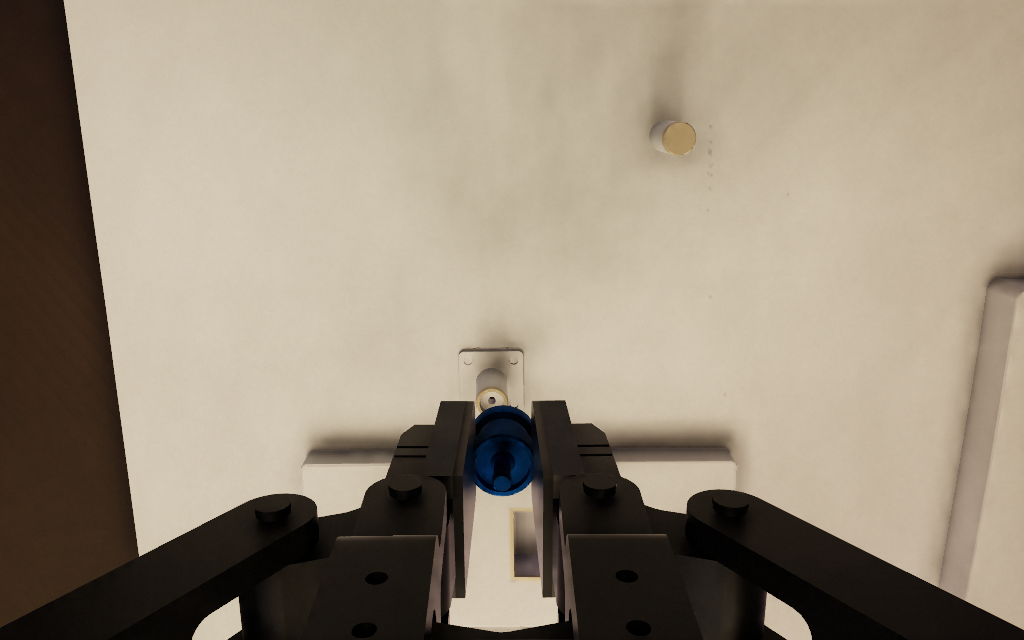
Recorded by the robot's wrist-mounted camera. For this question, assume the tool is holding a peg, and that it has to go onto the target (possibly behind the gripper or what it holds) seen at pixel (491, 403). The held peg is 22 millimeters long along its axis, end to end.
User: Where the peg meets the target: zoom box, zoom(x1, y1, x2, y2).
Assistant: zoom(420, 350, 590, 520)
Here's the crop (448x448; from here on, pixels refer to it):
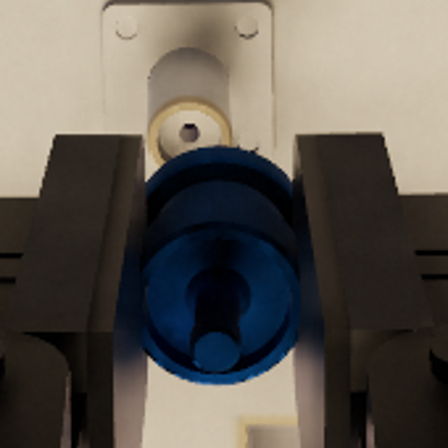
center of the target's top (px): [188, 141]
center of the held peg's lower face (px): [220, 221]
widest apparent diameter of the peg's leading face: 173 px
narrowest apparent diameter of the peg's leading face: 155 px
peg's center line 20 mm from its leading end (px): [218, 338]
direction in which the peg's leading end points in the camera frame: [0.00, -0.28, 0.96]
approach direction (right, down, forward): [-0.01, -0.26, 0.97]
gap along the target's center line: 26.2 mm
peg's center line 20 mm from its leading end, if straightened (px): [220, 332]
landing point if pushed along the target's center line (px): [220, 110]
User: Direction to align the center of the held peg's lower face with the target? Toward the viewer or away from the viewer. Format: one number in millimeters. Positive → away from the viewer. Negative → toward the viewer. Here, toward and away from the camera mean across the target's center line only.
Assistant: 3.2
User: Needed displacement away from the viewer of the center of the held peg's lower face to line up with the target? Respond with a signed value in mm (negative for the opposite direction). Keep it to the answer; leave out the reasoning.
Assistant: 3.2
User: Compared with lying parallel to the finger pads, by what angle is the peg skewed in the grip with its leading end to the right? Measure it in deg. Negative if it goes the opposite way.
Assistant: 1
